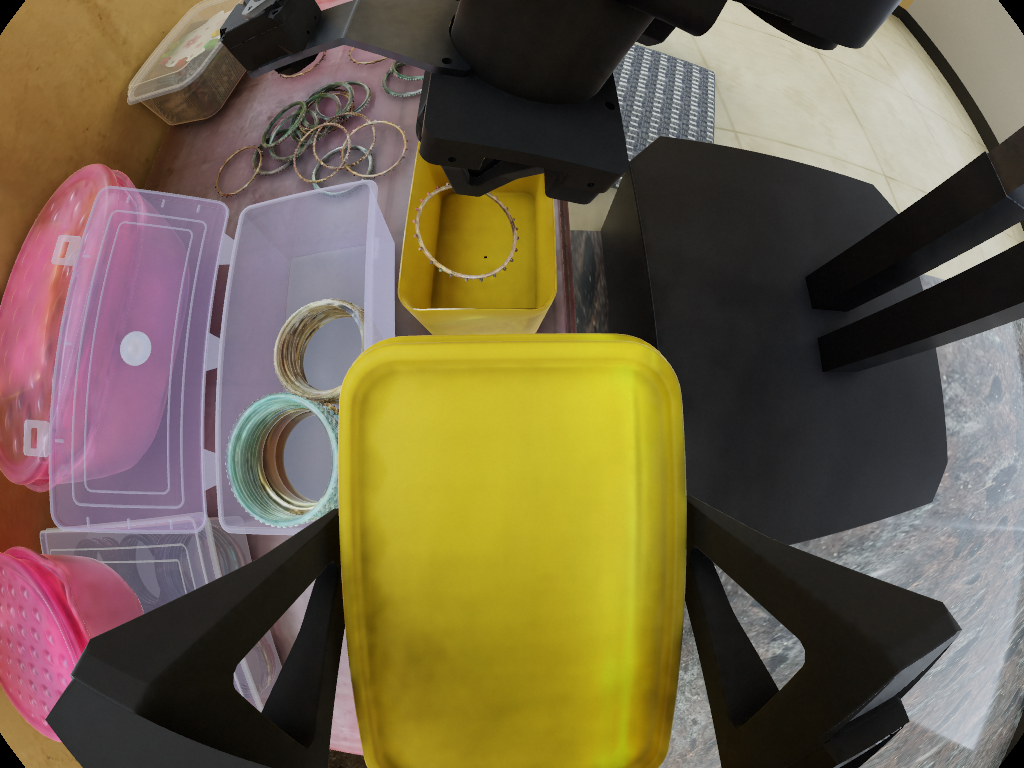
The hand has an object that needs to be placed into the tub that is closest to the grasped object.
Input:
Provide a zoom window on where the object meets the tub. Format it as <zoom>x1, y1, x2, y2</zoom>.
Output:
<zoom>240, 90, 690, 540</zoom>
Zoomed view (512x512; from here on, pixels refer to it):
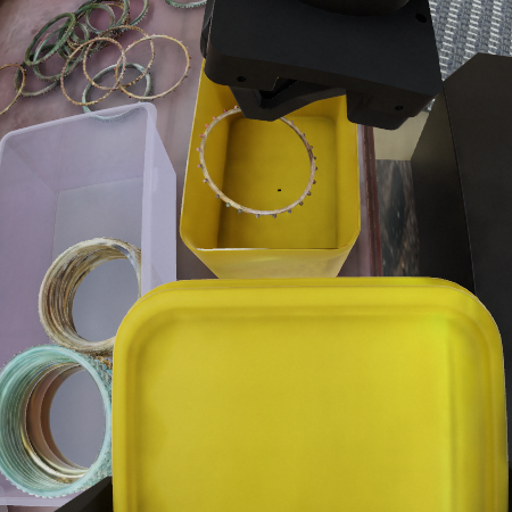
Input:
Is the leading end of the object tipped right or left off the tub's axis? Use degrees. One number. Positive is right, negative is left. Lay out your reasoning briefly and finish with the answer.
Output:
Leading end at (258, 159)
10 mm back along its center line: (265, 150)
If it were straight, that would be at (256, 148)
The difference has a component of 9.0 px right
At about 2.3 px/mm, that's 9.0 / 2.3 = 3.9 mm
Its upper end leans asin(3.9 / 10) = 23° that way, so its leading end points left
Final answer: -23
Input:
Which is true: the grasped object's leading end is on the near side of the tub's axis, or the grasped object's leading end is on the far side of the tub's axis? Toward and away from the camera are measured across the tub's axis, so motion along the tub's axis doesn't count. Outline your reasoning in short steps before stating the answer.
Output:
Leading end at (258, 159), tub at (273, 133)
Gap along the axis ≈ 11.3 mm
Pushed straight in, it lands at (260, 171)
Its miss has a component of 36.5 px to the near side
Scale that way ≈ 1.72 px/mm
Offset = 36.5 / 1.72 = 21.2 mm
Final answer: Near side
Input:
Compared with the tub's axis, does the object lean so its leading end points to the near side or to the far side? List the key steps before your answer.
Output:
Leading end at (258, 159)
10 mm back along its center line: (265, 150)
If it were straight, that would be at (256, 148)
The difference has a component of 2.0 px to the near side
At about 1.9 px/mm, that's 2.0 / 1.9 = 1.1 mm
Its upper end leans asin(1.1 / 10) = 6° that way, so its leading end points to the far side
Final answer: Far side
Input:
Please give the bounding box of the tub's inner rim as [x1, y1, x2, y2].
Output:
[180, 45, 357, 251]
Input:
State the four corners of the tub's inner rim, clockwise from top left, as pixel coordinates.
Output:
(207, 46), (351, 45), (357, 251), (180, 250)
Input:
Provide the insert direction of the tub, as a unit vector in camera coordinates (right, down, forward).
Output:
[-0.02, 0.17, 0.99]
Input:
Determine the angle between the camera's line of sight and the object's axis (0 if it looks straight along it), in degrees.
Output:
32°
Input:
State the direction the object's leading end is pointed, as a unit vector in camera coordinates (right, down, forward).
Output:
[-0.41, 0.11, 0.90]
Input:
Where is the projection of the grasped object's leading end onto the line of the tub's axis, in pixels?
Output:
(272, 120)
